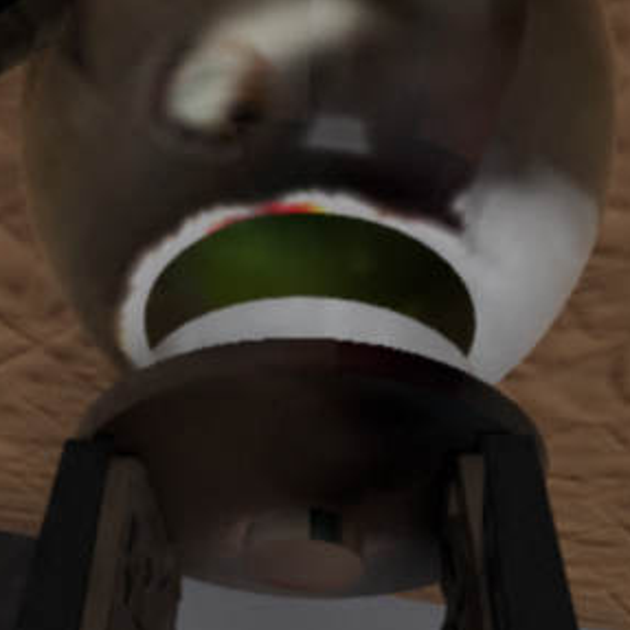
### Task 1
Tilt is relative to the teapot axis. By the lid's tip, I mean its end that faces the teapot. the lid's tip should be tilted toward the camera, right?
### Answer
no
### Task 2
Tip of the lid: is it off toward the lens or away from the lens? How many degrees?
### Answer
Toward the lens, 3°
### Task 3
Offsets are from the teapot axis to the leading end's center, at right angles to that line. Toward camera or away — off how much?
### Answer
6.8 mm toward the camera.
